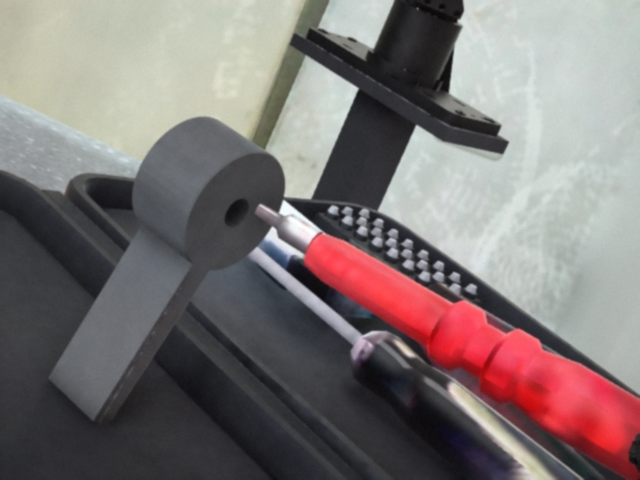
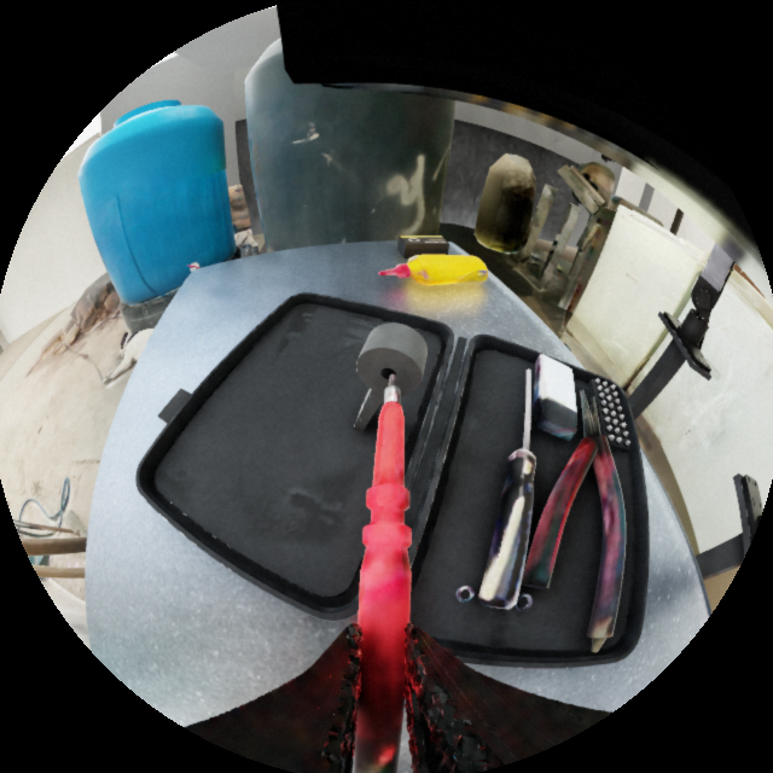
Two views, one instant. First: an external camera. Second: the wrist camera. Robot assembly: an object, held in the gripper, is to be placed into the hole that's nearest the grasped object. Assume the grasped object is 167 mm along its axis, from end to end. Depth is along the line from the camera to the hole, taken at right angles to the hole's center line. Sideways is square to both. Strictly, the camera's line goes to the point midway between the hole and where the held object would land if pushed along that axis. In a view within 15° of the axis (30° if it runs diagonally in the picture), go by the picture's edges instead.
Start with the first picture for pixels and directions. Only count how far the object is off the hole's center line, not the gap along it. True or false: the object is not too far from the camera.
False

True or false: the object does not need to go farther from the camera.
True

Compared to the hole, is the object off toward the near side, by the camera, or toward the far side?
Toward the far side, 1.5 mm.

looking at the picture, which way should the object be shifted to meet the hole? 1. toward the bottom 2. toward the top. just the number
1

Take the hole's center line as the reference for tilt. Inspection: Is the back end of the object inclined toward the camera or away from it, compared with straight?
The back end is inclined 10° away from the camera.

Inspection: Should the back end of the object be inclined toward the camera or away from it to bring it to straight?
The back end should be inclined 10° toward the camera.

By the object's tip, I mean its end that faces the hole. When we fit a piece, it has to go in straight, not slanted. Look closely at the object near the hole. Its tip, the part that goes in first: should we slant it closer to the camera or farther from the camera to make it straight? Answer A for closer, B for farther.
B
